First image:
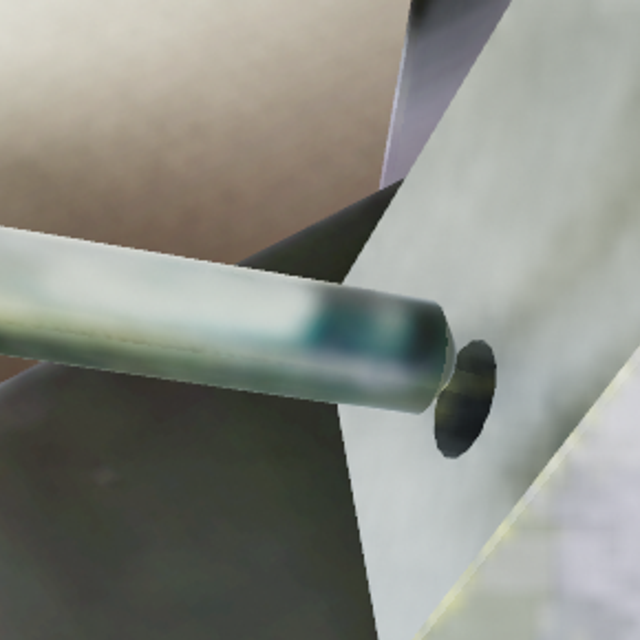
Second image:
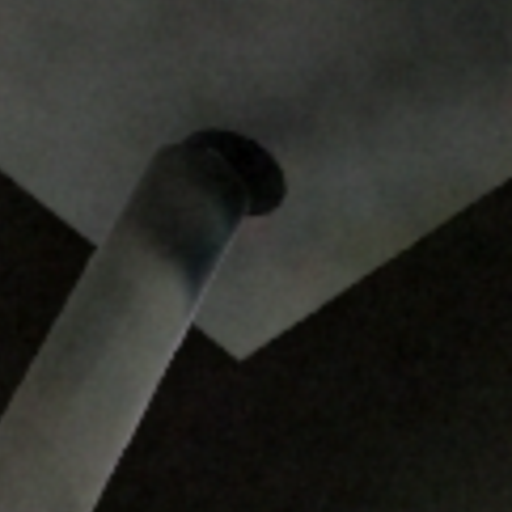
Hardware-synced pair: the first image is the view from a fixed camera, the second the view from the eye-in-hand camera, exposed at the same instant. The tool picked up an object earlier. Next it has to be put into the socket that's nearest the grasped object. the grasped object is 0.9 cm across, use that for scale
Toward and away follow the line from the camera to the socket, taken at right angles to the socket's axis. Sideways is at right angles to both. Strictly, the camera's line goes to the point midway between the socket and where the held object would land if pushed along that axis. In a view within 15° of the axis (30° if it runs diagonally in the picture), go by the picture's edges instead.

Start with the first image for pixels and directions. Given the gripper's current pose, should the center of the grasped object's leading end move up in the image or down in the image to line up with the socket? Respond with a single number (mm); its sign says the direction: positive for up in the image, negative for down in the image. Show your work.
Leading end at [446, 361], socket at [464, 399]
Gap along the axis ≈ 1.9 mm
Pushed straight in, it lands at [466, 367]
Its miss has a component of 31.1 px up in the image
Scale that way ≈ 12.61 px/mm
Offset = 31.1 / 12.61 = 2.5 mm
Answer: -2.5
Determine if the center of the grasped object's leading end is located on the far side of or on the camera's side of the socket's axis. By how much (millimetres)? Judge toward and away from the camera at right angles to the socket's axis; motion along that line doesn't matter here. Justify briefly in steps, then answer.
The first image: leading end at [446, 361], socket at [464, 399]
The second image: leading end at [208, 164], socket at [231, 173]
Let g be the gap along the axis, d the offset away from the first image's camera, and s the offset downward in the first image
s ≈ -2.5 mm
In the first image it looks 2.2 mm out along the axis: 0.89 g + 0.45 d = 2.2
In the second image it looks -1.9 mm across the axis (right is positive): -0.94 d + 0.35 s = -1.9
Solving: g = 1.9 mm, d = 1.1 mm
Answer: Far side, 1.1 mm
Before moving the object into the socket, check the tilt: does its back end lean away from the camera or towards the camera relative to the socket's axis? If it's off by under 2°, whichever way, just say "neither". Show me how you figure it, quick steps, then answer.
If it were straight, the object would be seen about 64° from end-on
It's seen about 67° from end-on
Its back end leans 67 - 64 = 3° away from the camera, so its leading end points towards the camera
Answer: Away
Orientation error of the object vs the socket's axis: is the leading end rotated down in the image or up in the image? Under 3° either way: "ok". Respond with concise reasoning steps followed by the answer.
Leading end at [446, 361]
30 mm back along its center line: [76, 303]
If it were straight, that would be at [90, 256]
The difference has a component of 49.5 px down in the image
At about 13.8 px/mm, that's 49.5 / 13.8 = 3.6 mm
Its back end leans asin(3.6 / 30) = 7° that way, so its leading end points up in the image
Answer: Up
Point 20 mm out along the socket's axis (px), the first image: [235, 333]
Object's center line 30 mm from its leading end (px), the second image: [47, 463]
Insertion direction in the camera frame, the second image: [0.34, -0.58, 0.74]
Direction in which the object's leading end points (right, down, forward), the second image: [0.38, -0.66, 0.64]
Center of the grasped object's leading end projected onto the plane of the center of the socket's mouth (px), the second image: [217, 148]
